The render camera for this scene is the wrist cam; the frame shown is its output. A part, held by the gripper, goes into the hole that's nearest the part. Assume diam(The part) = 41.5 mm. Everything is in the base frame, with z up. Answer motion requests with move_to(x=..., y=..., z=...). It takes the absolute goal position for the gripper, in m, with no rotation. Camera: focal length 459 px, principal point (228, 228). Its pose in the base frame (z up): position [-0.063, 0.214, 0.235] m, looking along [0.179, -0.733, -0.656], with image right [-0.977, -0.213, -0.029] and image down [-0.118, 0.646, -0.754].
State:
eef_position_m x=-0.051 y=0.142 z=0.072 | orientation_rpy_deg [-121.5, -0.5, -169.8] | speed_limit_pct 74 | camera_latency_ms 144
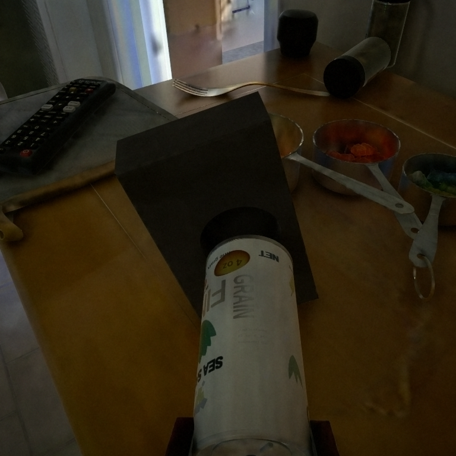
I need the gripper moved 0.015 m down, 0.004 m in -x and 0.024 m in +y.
move_to(x=-0.055, y=0.166, z=0.057)
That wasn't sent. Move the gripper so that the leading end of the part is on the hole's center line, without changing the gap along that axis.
move_to(x=-0.051, y=0.142, z=0.070)
